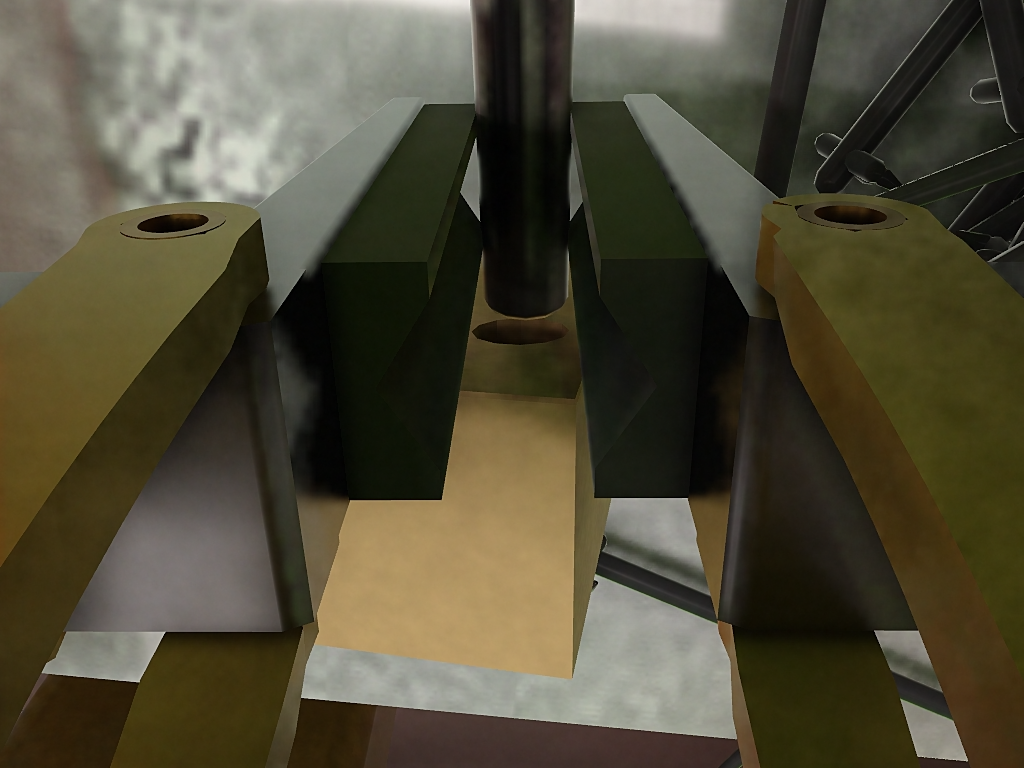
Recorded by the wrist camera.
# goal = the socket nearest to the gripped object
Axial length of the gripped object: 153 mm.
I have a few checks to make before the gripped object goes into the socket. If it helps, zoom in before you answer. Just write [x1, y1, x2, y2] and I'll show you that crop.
[320, 70, 720, 470]
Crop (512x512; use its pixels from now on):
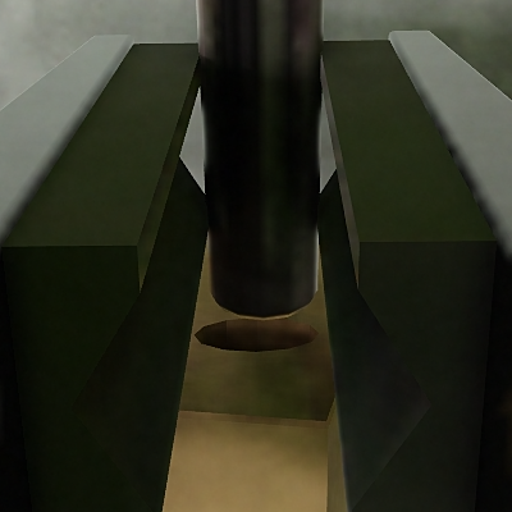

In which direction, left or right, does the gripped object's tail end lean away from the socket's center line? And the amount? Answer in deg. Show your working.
Leading end at (263, 301)
30 mm back along its center line: (260, 56)
If it were straight, that would be at (261, 37)
The difference has a component of 0.5 px left
At about 9.51 px/mm, that's 0.5 / 9.51 = 0.1 mm
Its tail end leans asin(0.1 / 30) = 0° that way
Answer: 0°

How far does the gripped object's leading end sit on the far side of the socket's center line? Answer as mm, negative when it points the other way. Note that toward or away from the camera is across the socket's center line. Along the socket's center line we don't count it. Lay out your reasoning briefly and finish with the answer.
Leading end at (263, 301), socket at (256, 334)
Gap along the axis ≈ 3.5 mm
Pushed straight in, it lands at (263, 328)
Its miss has a component of 5.0 px away from the camera
Scale that way ≈ 2.93 px/mm
Offset = 5.0 / 2.93 = 1.7 mm
Answer: 1.7

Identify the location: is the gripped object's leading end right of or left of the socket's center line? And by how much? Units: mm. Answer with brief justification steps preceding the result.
Leading end at (263, 301), socket at (256, 334)
Gap along the axis ≈ 3.5 mm
Pushed straight in, it lands at (263, 328)
Its miss has a component of 7.4 px right
Scale that way ≈ 8.41 px/mm
Offset = 7.4 / 8.41 = 0.9 mm
Answer: 0.9 mm right

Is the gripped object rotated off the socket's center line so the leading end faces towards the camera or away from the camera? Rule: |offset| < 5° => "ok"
Away
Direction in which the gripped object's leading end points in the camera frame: [0.02, 0.78, 0.62]
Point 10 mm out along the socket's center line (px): (255, 252)
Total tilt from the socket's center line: 15°
